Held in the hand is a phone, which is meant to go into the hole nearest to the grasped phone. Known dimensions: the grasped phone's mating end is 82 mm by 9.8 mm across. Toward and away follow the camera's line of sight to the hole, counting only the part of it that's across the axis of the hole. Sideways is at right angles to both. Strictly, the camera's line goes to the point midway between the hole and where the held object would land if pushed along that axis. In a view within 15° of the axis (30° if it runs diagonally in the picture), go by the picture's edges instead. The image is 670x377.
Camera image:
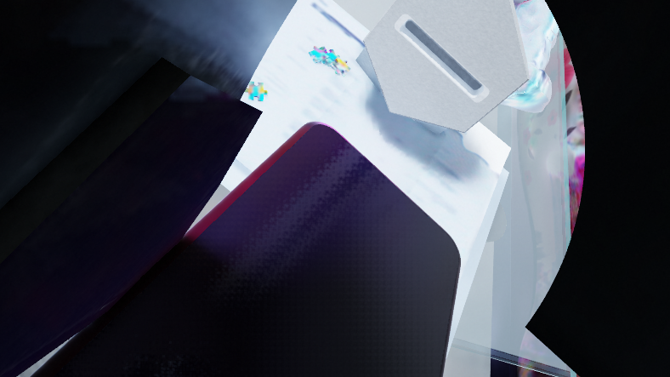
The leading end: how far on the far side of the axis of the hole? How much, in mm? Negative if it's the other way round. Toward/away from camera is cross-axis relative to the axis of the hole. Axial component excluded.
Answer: -3.6
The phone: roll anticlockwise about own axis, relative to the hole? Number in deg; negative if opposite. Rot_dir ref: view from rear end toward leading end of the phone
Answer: -1
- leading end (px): [387, 185]
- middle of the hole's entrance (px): [441, 59]
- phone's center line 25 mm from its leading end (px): [367, 224]
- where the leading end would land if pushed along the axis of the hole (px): [449, 58]
